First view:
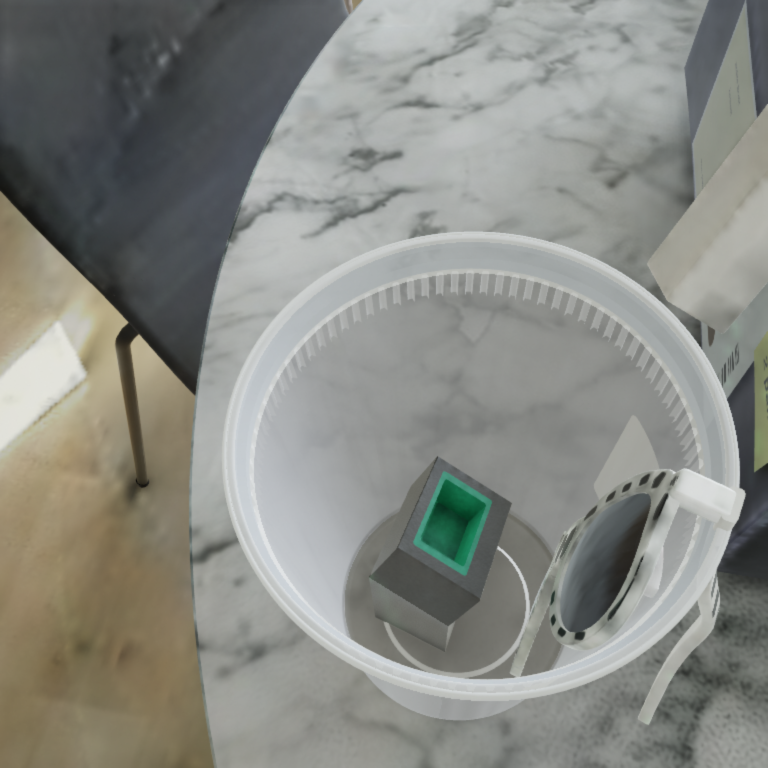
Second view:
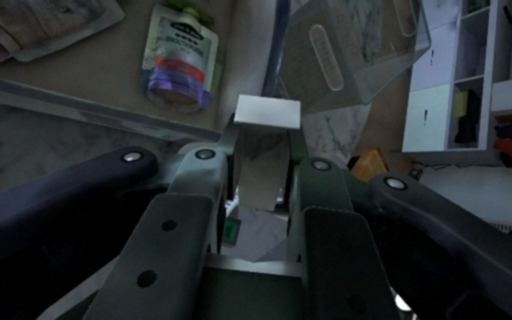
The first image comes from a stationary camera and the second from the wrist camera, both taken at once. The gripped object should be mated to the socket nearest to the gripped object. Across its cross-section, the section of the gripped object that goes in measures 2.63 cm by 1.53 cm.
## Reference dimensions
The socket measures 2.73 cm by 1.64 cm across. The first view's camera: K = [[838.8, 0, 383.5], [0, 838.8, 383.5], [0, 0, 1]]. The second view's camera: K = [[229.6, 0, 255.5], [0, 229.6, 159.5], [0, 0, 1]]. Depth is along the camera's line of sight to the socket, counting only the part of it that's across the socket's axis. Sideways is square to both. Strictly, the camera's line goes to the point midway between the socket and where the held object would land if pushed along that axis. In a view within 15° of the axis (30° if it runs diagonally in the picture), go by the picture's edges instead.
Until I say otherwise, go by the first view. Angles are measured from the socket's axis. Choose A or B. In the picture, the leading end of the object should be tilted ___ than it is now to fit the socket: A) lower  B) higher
B

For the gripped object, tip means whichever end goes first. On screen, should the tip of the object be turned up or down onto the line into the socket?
up

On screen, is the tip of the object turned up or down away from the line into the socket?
down

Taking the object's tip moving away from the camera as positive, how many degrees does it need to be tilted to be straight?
18.3°
